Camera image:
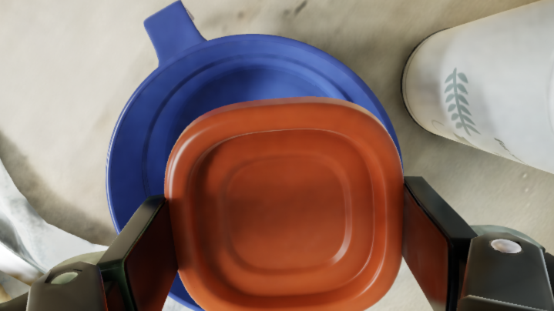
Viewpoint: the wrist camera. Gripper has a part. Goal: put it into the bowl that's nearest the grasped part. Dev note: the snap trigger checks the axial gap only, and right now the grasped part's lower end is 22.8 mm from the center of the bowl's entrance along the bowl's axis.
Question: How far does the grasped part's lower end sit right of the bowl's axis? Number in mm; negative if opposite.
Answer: +11

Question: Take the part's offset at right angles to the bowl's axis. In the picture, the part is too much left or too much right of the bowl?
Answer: Too much right
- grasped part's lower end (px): [285, 211]
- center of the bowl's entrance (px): [254, 187]
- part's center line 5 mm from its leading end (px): [286, 218]
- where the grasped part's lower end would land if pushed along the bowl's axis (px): [285, 190]
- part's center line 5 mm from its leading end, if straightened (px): [286, 216]
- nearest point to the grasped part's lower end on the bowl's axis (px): [248, 208]
